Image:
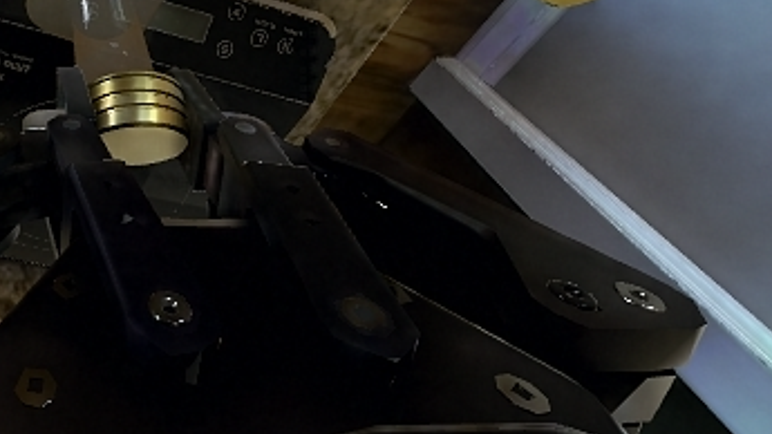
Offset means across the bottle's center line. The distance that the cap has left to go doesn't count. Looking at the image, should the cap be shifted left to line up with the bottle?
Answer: Yes
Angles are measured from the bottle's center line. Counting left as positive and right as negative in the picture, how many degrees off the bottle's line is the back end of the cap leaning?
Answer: 4°
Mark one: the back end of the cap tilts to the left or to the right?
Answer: left
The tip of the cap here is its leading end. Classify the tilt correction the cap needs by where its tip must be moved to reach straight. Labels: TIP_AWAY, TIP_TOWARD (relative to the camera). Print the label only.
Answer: TIP_AWAY
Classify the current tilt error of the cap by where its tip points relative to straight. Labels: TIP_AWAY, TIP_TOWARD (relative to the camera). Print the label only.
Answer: TIP_TOWARD
